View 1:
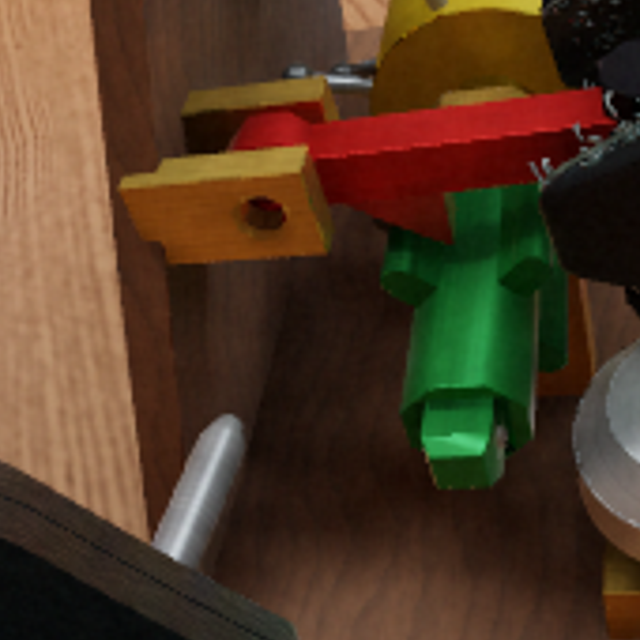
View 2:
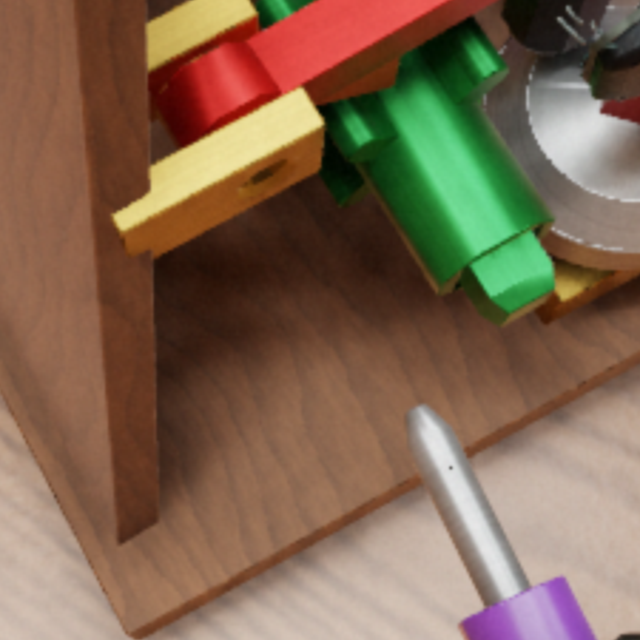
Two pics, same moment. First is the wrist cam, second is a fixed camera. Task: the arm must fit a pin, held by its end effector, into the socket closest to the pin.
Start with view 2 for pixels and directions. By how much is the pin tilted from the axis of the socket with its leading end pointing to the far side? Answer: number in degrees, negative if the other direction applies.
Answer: 3.3

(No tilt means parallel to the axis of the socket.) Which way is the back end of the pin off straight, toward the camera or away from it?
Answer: Toward the camera, by 3.3°.

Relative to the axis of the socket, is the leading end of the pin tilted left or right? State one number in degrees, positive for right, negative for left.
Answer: 4.8

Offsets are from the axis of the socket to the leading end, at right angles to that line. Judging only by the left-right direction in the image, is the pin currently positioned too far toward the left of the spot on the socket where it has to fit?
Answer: No

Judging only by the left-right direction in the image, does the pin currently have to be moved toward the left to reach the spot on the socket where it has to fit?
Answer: Yes

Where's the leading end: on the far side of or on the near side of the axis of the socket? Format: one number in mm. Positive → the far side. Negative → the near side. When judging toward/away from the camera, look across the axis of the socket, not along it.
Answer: 4.7

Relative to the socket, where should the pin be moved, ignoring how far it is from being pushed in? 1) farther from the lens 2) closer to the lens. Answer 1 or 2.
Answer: 2

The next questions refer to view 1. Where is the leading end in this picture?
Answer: (231, 421)

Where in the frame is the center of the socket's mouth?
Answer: (262, 218)

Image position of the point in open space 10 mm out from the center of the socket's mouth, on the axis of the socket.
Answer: (247, 267)

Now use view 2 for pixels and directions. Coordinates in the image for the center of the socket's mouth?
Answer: (268, 177)

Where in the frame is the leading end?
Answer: (414, 408)

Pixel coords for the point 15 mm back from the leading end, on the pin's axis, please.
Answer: (470, 521)

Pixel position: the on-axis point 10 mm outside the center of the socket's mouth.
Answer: (308, 244)

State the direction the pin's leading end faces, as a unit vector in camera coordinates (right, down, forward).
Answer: [-0.39, -0.87, 0.30]

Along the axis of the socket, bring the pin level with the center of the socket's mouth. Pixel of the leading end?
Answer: (278, 183)

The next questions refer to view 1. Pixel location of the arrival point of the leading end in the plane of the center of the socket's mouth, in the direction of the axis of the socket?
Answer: (280, 240)
